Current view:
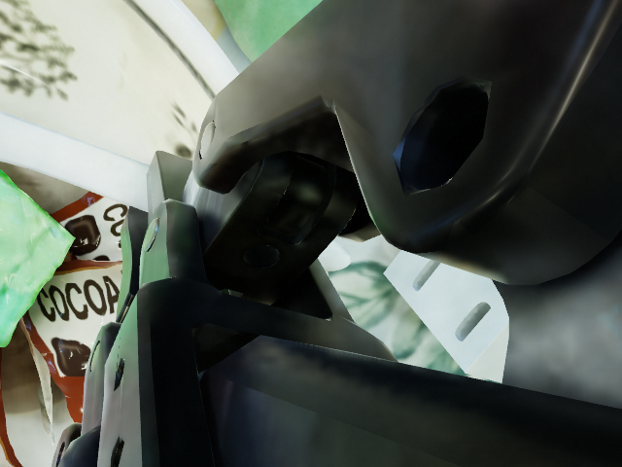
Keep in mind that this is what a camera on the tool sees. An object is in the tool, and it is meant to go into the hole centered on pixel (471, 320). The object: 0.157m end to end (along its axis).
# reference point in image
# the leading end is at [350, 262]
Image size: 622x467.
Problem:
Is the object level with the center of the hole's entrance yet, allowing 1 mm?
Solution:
no
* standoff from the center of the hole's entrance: 4.84 cm
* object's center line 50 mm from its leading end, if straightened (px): [188, 197]
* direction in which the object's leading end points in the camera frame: [0.88, 0.32, 0.35]
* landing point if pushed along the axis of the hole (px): [453, 303]

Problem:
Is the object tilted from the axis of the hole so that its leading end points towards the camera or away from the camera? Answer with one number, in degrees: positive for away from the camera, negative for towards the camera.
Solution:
-15

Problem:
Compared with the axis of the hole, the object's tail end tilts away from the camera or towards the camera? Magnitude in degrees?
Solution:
away, 15°

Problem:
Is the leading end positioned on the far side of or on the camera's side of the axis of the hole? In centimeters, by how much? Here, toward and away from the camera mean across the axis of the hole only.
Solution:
far side, 0.86 cm

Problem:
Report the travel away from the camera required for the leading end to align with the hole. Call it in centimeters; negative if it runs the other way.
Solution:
-0.86
